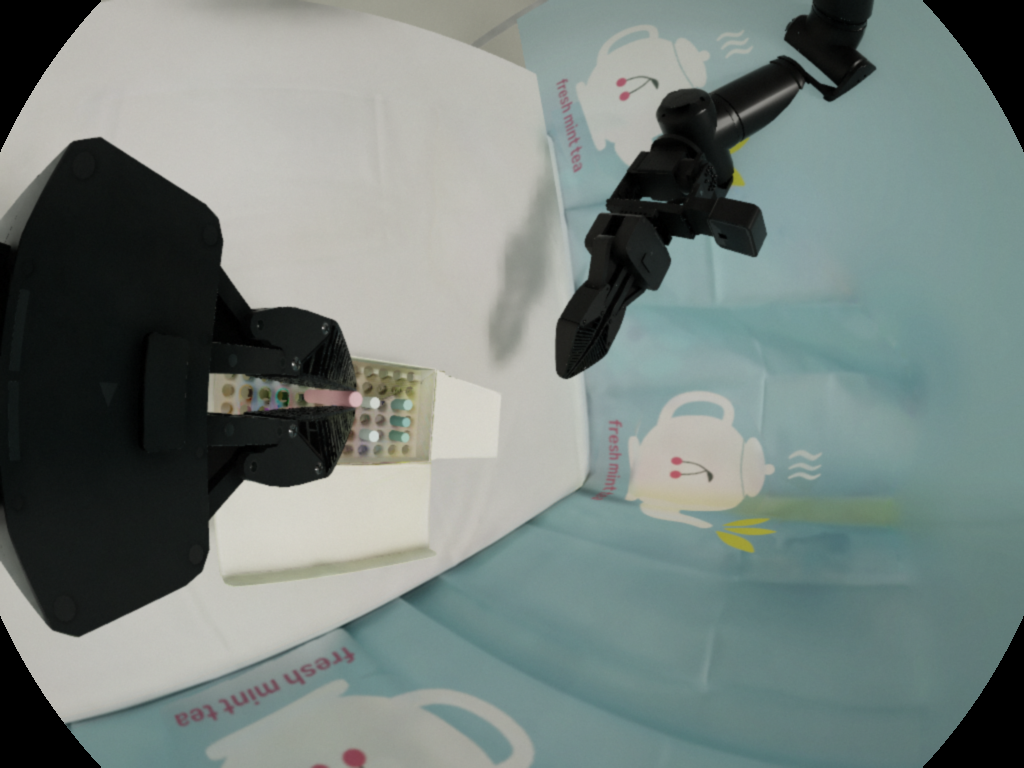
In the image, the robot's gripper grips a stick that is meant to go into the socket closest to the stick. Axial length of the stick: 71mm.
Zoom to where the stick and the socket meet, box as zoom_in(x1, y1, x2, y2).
zoom_in(270, 330, 370, 430)
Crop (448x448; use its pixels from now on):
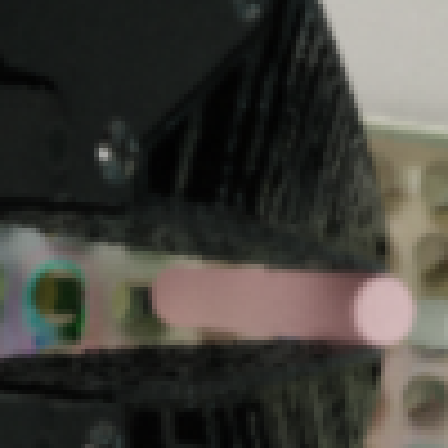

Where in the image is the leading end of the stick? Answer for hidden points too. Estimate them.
[177, 295]

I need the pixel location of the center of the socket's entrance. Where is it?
[137, 303]

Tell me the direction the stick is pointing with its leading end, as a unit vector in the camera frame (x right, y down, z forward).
[-0.76, 0.00, 0.65]

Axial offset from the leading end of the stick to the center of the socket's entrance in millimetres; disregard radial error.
Hard to tell from this far: about 13 to 43 mm. A closer look would settle it.

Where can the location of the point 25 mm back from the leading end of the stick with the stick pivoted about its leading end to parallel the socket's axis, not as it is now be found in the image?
[232, 301]

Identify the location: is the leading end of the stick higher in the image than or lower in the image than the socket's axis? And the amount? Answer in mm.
1.8 mm higher

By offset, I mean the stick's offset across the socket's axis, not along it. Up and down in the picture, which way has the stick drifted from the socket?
Up

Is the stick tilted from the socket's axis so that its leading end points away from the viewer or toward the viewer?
toward

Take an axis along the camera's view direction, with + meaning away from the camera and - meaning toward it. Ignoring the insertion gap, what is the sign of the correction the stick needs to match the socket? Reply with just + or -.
+

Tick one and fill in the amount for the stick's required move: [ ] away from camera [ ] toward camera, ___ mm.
Away from camera, 2.5 mm

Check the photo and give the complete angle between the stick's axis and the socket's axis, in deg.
2
